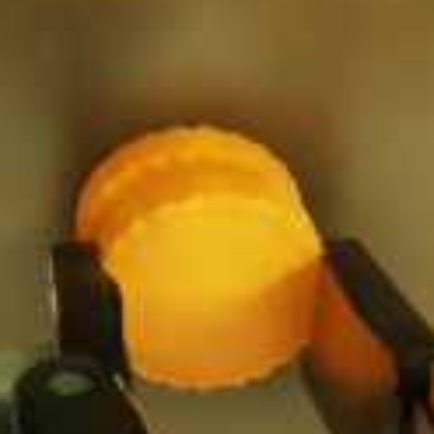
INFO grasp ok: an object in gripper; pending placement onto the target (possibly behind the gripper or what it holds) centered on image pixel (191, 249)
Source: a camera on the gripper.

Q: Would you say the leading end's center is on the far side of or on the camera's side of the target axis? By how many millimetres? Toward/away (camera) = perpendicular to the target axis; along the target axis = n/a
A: 1.9 mm to the far side
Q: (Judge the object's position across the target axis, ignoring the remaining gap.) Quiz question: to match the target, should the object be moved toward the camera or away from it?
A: Toward it
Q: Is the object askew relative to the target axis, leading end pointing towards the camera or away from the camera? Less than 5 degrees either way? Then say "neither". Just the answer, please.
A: neither
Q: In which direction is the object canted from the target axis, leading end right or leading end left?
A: Left
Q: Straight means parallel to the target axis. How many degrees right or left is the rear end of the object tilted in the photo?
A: 4.3° right.
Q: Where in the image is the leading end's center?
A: (203, 267)
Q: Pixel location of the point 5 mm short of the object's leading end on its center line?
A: (209, 290)
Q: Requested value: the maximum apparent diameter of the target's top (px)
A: 231
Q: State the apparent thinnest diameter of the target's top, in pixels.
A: 183
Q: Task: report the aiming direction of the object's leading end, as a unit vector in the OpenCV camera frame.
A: [-0.03, -0.45, 0.89]
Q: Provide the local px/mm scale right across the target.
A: 7.3
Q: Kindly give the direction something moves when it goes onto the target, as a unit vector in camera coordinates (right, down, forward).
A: [0.04, -0.49, 0.87]
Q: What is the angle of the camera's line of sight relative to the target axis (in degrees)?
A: 38.3
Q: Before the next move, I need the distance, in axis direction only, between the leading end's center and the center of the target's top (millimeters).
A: 1.9
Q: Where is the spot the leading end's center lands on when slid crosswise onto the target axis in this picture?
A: (192, 257)
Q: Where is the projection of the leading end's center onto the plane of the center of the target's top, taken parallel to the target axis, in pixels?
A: (202, 259)
